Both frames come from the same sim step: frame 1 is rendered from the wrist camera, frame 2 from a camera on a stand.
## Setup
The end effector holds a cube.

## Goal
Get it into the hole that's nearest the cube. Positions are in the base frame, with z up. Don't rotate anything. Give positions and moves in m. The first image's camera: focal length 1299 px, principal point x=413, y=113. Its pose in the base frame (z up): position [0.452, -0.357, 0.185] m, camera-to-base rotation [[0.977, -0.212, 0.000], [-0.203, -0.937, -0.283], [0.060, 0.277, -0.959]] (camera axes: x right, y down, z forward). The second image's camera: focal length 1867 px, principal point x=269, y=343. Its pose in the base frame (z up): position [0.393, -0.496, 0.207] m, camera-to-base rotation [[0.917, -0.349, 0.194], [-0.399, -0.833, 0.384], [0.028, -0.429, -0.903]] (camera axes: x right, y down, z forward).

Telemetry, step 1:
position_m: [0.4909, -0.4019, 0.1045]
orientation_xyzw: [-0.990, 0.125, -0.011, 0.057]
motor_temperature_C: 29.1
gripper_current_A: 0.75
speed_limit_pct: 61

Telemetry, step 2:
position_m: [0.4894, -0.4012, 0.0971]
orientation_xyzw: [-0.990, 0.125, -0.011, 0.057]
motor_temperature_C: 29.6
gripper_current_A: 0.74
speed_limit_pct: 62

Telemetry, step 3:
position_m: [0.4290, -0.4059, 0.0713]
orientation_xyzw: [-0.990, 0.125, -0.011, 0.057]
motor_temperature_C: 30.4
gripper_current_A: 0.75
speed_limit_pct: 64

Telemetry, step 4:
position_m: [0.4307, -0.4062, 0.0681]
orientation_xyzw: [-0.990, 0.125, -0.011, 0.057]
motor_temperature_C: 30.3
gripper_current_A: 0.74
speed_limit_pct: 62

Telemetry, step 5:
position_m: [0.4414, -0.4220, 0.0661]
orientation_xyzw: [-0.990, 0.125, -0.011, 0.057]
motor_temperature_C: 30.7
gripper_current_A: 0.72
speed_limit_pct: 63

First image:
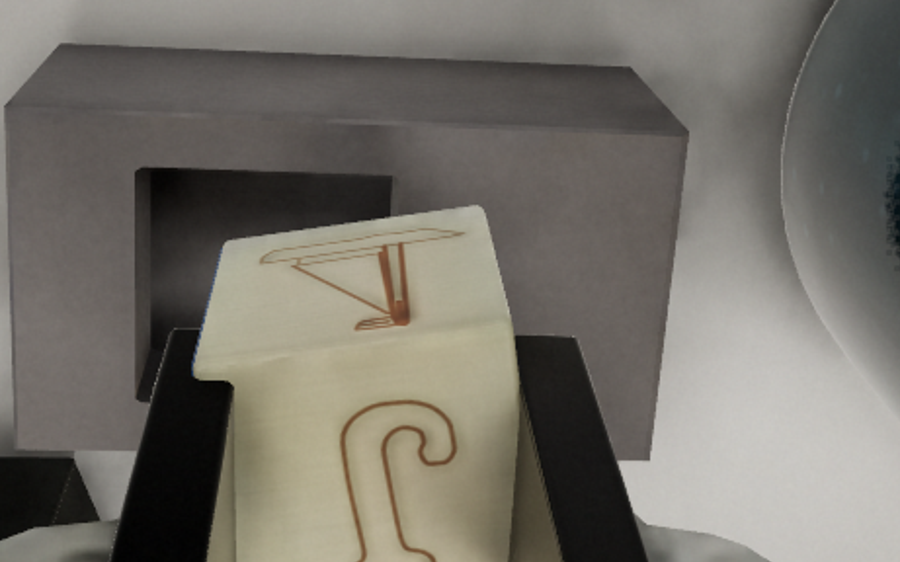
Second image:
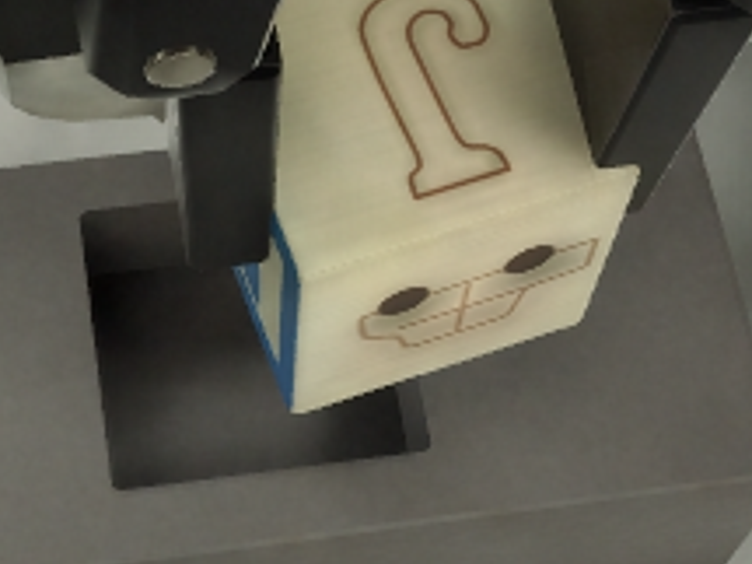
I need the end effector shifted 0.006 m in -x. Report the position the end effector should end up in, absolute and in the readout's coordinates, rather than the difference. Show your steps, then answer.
Now at [0.4414, -0.4220, 0.0661]
Move by [-0.0060, 0.0000, 0.0000]
x: 0.4414 - 0.0060 = 0.4354
y: -0.4220 + 0.0000 = -0.4220
z: 0.0661 + 0.0000 = 0.0661
Final answer: [0.4354, -0.4220, 0.0661]

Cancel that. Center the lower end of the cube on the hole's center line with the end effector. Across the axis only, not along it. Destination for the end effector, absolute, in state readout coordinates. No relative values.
[0.4287, -0.4196, 0.0661]

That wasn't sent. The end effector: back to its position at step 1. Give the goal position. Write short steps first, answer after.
Now at [0.4414, -0.4220, 0.0661]
Move by [0.0495, 0.0201, 0.0384]
x: 0.4414 + 0.0495 = 0.4909
y: -0.4220 + 0.0201 = -0.4019
z: 0.0661 + 0.0384 = 0.1045
Final answer: [0.4909, -0.4019, 0.1045]
